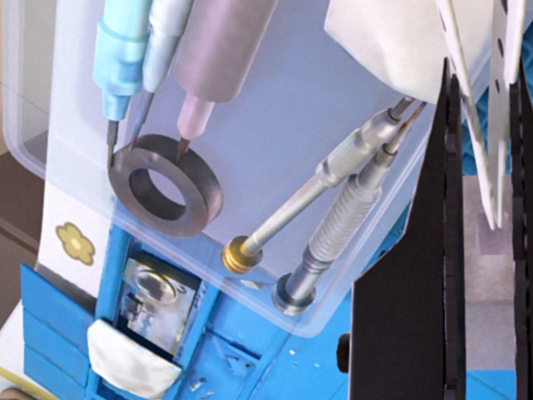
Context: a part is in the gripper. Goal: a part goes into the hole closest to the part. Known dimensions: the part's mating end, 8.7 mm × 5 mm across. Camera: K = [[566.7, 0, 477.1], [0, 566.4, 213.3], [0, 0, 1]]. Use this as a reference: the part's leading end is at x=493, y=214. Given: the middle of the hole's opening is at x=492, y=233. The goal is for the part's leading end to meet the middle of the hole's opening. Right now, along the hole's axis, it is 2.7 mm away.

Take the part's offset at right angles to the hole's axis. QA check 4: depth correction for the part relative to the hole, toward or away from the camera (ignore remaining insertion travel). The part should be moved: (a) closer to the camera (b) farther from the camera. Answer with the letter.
a
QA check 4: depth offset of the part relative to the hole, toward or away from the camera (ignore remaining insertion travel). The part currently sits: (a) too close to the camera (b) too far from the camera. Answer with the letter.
b
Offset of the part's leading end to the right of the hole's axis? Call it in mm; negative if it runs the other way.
0.5
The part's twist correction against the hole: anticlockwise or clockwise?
The twist correction is clockwise.
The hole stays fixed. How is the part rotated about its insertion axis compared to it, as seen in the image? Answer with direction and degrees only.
counterclockwise 16 degrees
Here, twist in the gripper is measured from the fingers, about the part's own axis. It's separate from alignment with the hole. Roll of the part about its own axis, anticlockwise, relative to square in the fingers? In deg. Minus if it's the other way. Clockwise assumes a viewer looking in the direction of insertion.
15
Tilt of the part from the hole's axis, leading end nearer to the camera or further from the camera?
further
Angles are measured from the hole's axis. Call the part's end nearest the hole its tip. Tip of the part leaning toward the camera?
No
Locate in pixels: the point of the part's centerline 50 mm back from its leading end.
x=481, y=51
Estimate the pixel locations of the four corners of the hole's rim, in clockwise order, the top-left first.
x=476, y=212, x=508, y=211, x=509, y=254, x=475, y=255
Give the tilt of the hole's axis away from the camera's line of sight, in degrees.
31 degrees
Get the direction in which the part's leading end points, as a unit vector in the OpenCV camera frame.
[0.06, 0.47, 0.88]
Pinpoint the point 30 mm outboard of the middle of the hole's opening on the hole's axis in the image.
x=485, y=148
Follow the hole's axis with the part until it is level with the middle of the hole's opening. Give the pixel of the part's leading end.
x=493, y=220
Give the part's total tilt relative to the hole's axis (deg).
4 degrees
